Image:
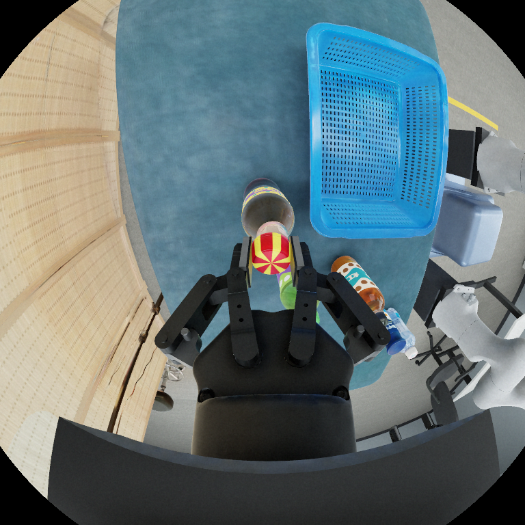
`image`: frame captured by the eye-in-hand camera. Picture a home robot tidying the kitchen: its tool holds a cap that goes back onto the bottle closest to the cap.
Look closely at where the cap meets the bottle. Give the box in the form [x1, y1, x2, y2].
[230, 200, 330, 300]
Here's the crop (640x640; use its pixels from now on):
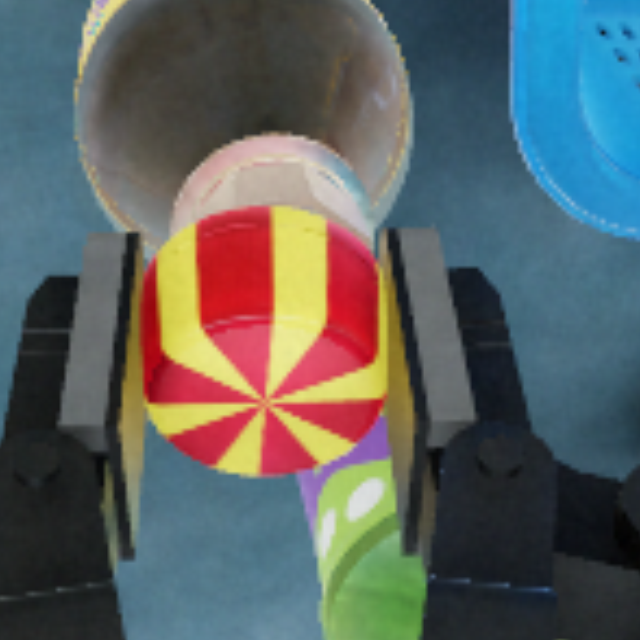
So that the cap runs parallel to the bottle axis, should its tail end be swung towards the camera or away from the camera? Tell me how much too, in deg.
towards, 17°
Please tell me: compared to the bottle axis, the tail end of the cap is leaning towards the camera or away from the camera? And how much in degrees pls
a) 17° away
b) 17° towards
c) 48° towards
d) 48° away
a
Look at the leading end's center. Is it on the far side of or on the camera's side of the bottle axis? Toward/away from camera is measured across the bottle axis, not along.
camera's side
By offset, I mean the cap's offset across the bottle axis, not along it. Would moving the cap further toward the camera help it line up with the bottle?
No
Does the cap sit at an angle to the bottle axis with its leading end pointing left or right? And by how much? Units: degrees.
right, 7°
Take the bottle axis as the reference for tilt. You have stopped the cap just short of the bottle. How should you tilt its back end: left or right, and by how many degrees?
Right, 7°
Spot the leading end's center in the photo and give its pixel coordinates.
(263, 300)
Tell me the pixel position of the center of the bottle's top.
(286, 286)
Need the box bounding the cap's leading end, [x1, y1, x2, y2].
[140, 204, 385, 386]
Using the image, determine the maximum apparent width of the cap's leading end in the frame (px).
245 px
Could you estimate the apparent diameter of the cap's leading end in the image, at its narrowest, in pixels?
181 px
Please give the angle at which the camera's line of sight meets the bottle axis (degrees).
25°
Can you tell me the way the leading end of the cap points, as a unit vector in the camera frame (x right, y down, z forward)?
[0.01, -0.73, 0.69]
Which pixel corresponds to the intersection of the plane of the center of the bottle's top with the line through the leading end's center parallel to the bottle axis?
(257, 271)
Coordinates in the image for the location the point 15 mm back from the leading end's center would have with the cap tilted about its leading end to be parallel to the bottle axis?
(274, 353)
